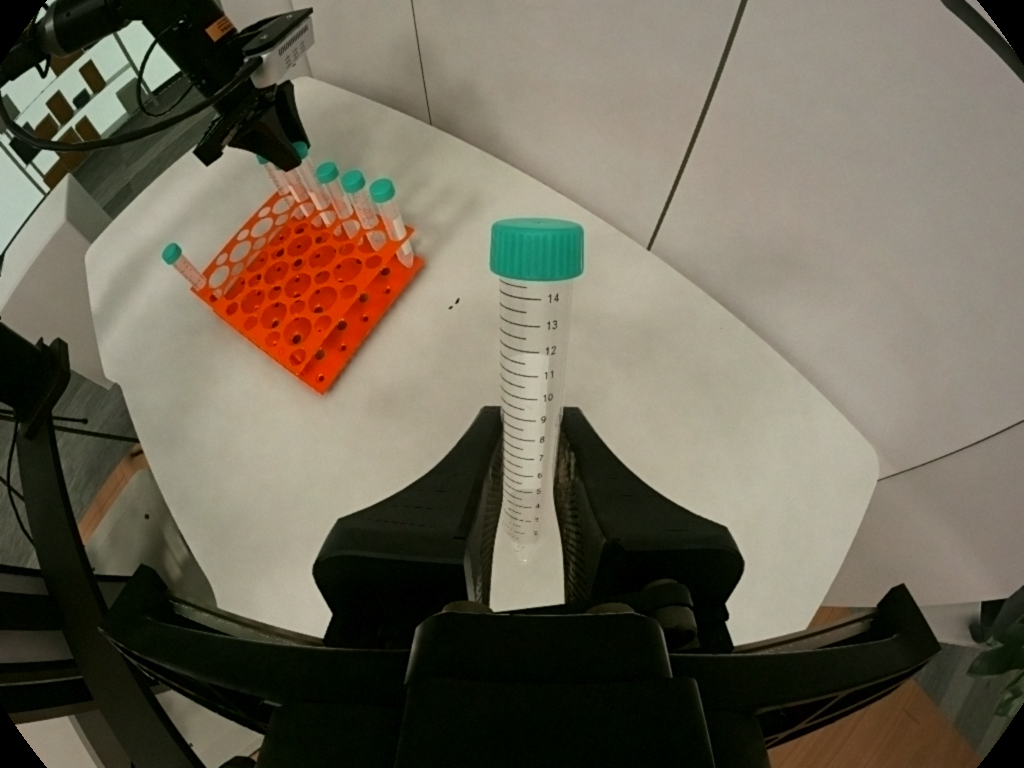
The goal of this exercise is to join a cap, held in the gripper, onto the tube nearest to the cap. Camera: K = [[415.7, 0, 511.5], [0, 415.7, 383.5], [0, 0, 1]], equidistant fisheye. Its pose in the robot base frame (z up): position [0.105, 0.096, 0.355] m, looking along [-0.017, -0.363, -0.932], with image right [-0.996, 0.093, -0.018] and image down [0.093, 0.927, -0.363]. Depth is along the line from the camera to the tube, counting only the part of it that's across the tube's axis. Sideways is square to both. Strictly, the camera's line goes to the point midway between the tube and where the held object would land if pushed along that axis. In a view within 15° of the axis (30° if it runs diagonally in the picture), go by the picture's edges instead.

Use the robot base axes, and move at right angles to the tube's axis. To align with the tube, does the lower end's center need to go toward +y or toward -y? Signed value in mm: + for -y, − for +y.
-3.3
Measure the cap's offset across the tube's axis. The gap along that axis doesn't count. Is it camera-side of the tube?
No.
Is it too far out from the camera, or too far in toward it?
Too far out from the camera, 4.2 mm.
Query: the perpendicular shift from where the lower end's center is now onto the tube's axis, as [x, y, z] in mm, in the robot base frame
[-2.8, 3.3, 0.0]
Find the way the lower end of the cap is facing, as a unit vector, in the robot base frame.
[0.18, 0.00, -0.98]
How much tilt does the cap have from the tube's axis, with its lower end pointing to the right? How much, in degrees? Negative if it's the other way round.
-9
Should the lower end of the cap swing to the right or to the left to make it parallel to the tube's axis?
Right
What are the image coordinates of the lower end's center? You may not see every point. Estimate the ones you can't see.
(298, 155)
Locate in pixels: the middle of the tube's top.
(302, 162)
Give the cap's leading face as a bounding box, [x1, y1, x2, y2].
[287, 148, 308, 161]
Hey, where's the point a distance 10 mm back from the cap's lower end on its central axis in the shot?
(296, 147)
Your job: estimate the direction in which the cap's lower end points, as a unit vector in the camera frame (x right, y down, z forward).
[-0.16, 0.38, 0.91]
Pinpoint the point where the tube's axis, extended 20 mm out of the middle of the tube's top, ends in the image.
(295, 147)
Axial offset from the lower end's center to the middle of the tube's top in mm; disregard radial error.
7.6 mm
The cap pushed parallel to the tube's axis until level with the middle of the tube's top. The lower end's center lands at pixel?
(300, 160)
